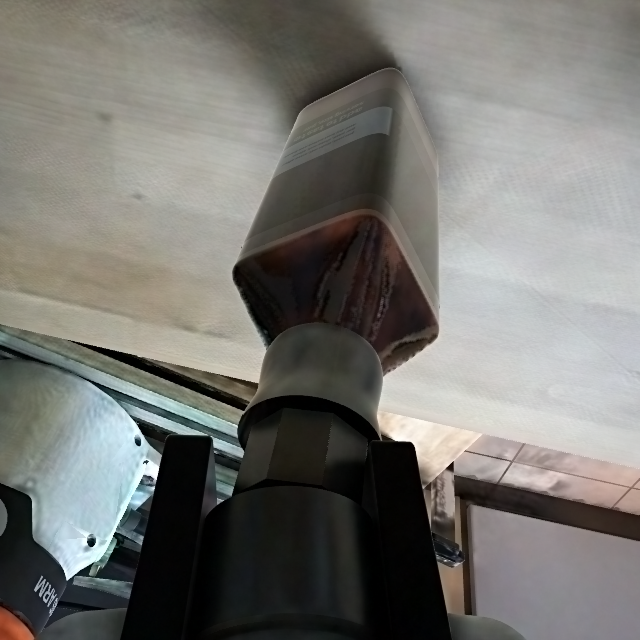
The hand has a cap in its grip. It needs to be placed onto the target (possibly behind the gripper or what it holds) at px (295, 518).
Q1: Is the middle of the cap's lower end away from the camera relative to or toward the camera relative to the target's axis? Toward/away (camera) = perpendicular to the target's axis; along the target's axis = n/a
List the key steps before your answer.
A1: Leading end at [289, 534], target at [295, 518]
Gap along the axis ≈ 4.1 mm
Pushed straight on, it lands at [294, 510]
Its miss has a component of 7.1 px toward the camera
Scale that way ≈ 3.2 px/mm
Offset = 7.1 / 3.2 = 2.2 mm
=> Toward
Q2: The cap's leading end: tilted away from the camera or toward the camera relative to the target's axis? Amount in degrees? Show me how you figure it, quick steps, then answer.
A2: Leading end at [289, 534]
10 mm back along its center line: [287, 599]
If it were straight, that would be at [276, 598]
The difference has a component of 0.6 px toward the camera
At about 2.93 px/mm, that's 0.6 / 2.93 = 0.2 mm
Its rear end leans asin(0.2 / 10) = 1° that way, so its leading end points away from the camera
=> Away, 1°
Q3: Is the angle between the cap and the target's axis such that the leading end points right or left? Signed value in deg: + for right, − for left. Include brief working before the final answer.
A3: Leading end at [289, 534]
10 mm back along its center line: [287, 599]
If it were straight, that would be at [276, 598]
The difference has a component of 11.7 px right
At about 7.02 px/mm, that's 11.7 / 7.02 = 1.7 mm
Its rear end leans asin(1.7 / 10) = 10° that way, so its leading end points left
=> -10
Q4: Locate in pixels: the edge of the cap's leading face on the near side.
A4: [298, 485]
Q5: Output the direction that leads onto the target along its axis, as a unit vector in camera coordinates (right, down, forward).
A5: [0.15, -0.66, 0.74]
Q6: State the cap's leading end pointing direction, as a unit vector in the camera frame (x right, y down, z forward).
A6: [-0.02, -0.66, 0.75]
